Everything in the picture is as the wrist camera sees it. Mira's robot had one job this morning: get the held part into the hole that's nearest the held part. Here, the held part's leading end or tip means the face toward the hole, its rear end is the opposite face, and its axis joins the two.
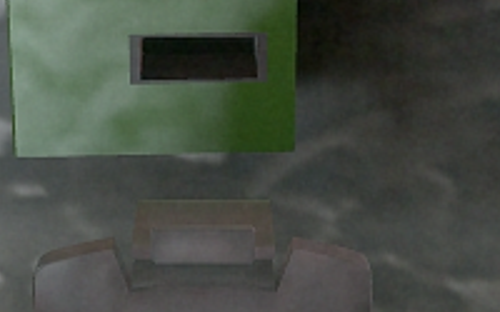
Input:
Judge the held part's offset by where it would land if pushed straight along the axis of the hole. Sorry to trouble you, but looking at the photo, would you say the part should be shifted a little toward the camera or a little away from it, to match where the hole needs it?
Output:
toward

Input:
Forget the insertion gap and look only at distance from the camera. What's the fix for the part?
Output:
Move it toward the camera.

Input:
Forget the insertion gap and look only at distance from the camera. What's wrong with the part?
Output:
Too far from the camera.
